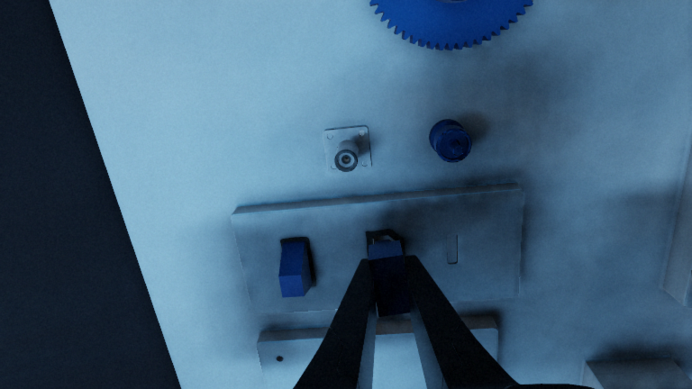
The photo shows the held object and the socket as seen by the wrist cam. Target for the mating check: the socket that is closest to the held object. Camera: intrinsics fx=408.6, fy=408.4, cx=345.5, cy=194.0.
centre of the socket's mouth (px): [386, 255]
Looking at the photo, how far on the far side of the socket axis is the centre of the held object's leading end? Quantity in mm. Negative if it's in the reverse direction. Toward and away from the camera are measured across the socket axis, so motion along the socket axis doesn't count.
-1
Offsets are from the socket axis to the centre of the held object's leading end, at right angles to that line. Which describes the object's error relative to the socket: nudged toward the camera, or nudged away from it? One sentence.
It's nudged toward the camera.
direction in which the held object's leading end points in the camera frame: [0.06, -0.19, 0.98]
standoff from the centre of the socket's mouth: 5 mm
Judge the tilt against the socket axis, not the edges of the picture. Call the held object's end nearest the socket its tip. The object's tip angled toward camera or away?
away
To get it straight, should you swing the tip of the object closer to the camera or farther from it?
closer
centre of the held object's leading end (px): [387, 259]
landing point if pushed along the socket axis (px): [387, 253]
